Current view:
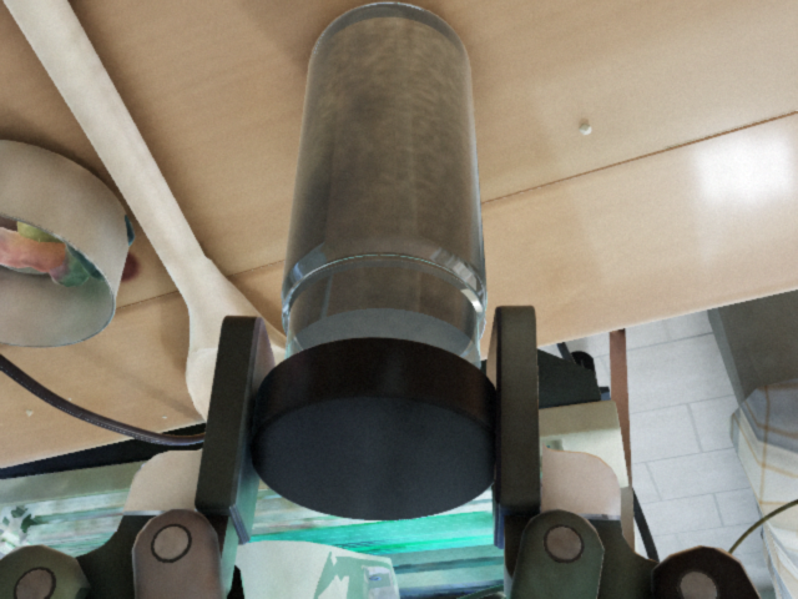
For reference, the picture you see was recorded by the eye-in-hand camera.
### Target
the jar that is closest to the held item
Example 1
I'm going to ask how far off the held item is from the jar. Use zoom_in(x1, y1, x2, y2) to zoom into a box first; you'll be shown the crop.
zoom_in(200, 180, 540, 520)
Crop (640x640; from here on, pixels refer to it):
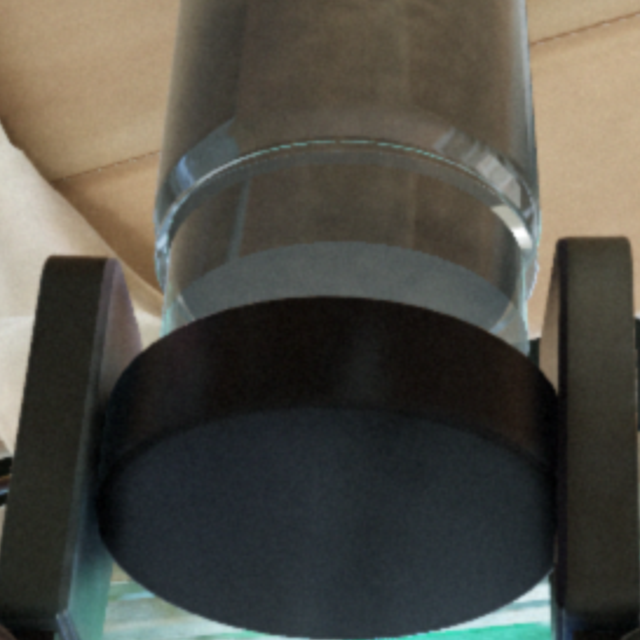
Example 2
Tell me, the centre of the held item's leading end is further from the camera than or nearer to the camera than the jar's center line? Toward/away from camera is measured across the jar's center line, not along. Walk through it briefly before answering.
Leading end at [336, 435], jar at [344, 351]
Gap along the axis ≈ 7.8 mm
Pushed straight on, it lands at [338, 364]
Its miss has a component of 13.0 px further from the camera
Scale that way ≈ 5.53 px/mm
Offset = 13.0 / 5.53 = 2.4 mm
Answer: Further
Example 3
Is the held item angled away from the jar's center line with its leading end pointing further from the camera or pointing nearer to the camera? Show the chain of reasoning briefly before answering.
If it were straight, the held item would be seen about 60° from end-on
It's seen about 57° from end-on
Its rear end leans 60 - 57 = 3° nearer to the camera, so its leading end points further from the camera
Answer: Further
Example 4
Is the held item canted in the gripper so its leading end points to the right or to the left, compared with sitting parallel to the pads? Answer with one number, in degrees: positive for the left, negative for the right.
0
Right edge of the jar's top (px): [529, 356]
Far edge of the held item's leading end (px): [334, 548]
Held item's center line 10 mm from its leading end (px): [333, 528]
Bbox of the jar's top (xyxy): [159, 242, 528, 442]
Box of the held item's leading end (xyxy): [106, 294, 566, 547]
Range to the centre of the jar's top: 14.9 cm
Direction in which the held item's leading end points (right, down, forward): [0.01, -0.76, 0.65]
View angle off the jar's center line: 57°
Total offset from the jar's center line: 2.4 mm
